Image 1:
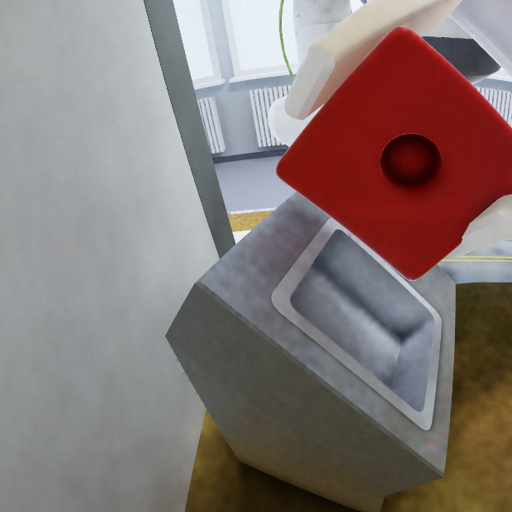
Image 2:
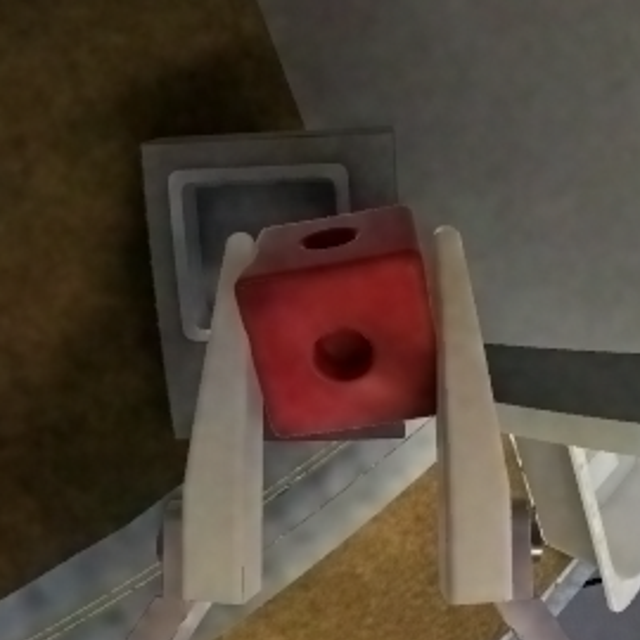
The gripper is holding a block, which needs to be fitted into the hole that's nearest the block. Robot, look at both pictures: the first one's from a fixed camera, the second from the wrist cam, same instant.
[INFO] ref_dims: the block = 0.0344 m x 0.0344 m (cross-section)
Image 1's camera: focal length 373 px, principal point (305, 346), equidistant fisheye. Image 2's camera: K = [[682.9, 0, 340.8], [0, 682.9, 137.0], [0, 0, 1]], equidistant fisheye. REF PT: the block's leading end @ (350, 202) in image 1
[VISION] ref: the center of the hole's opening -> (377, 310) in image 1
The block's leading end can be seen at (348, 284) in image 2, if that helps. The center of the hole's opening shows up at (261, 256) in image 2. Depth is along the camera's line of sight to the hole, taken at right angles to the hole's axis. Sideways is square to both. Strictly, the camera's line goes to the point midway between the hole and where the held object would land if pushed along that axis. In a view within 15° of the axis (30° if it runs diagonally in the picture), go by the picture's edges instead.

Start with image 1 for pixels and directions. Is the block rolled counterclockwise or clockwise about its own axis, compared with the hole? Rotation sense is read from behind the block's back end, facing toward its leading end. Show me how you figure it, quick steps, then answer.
Across its leading end, its midline runs from (288, 154) to (406, 249)
Matched to the hole, that would run from (291, 152) to (406, 253)
So it's rolled about 8° counterclockwise
=> Counterclockwise
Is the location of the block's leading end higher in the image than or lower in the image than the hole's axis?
Higher
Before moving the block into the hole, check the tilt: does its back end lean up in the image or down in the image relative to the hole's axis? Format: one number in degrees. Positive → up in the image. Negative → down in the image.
+1
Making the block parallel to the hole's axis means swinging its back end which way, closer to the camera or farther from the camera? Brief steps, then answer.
If it were straight, the block would be seen about 68° from end-on
It's seen about 73° from end-on
Its back end leans 73 - 68 = 5° farther from the camera, so its leading end points closer to the camera
=> Closer
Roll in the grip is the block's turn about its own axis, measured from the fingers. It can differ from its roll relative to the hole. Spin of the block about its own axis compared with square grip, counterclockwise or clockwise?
Counterclockwise
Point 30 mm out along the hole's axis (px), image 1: (473, 233)
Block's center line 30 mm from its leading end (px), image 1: (447, 103)
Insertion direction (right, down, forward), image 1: [-0.56, 0.47, 0.68]
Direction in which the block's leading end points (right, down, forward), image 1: [-0.59, 0.53, 0.61]
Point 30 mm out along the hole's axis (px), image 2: (239, 292)
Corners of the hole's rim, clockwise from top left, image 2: (180, 182), (334, 176), (343, 327), (194, 329)
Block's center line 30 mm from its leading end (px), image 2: (343, 344)
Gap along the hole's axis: 14.6 mm
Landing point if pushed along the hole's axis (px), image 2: (350, 267)
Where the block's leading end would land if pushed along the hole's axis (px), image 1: (312, 243)
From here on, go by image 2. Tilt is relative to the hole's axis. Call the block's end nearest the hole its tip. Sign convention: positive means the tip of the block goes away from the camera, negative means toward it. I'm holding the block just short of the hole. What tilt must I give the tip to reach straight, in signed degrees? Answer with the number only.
5
